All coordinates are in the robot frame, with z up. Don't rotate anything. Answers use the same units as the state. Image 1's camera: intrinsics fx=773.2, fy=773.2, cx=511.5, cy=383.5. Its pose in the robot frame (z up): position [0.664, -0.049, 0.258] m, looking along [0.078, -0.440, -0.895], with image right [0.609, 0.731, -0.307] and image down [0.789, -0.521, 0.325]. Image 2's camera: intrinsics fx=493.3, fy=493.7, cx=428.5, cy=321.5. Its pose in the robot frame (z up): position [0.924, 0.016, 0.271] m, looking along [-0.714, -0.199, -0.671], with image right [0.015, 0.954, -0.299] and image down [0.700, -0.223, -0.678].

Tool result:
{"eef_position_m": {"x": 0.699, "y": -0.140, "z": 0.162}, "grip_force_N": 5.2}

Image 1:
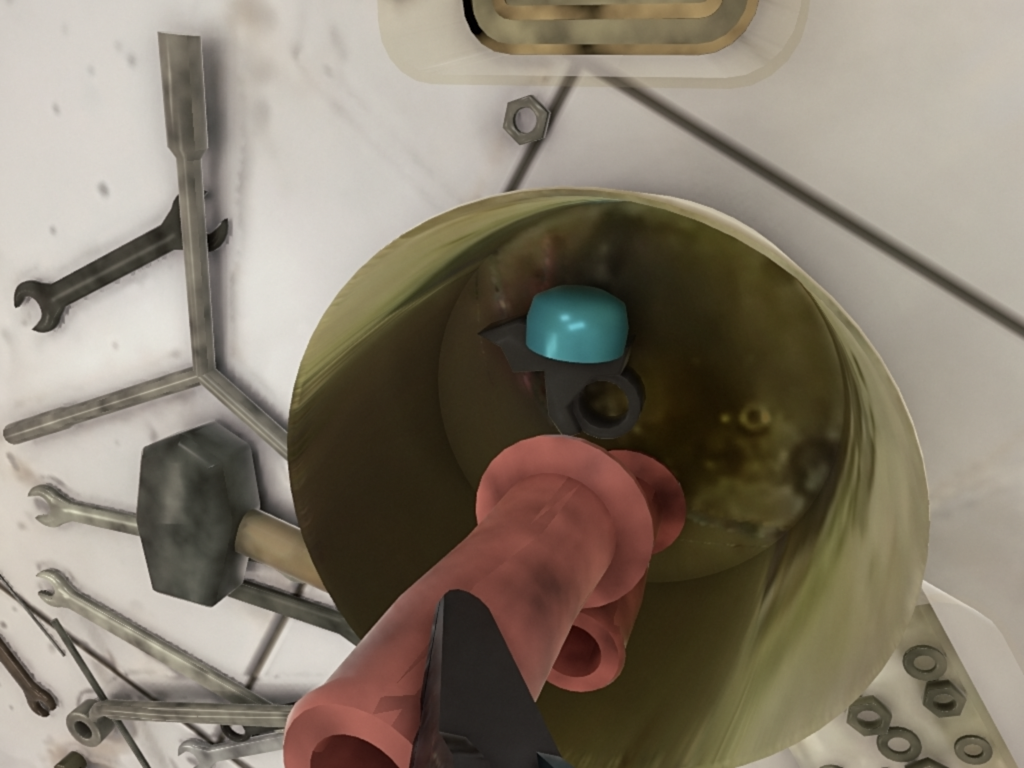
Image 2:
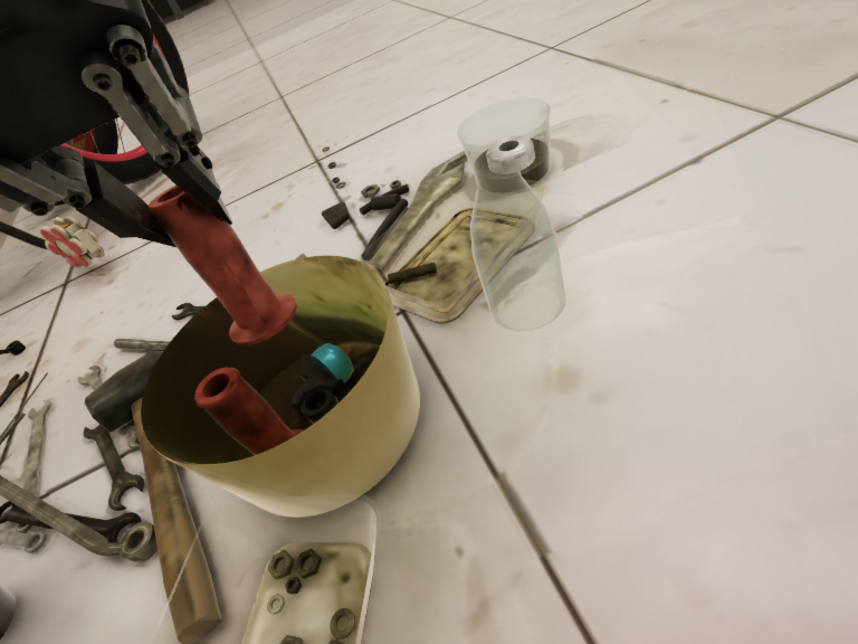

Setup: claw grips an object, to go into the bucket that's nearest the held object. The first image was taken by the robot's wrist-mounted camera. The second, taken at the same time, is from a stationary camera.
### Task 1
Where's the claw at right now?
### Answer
{"x": 0.699, "y": -0.140, "z": 0.162}
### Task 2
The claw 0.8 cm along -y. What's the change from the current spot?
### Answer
{"x": 0.000, "y": -0.008, "z": 0.000}
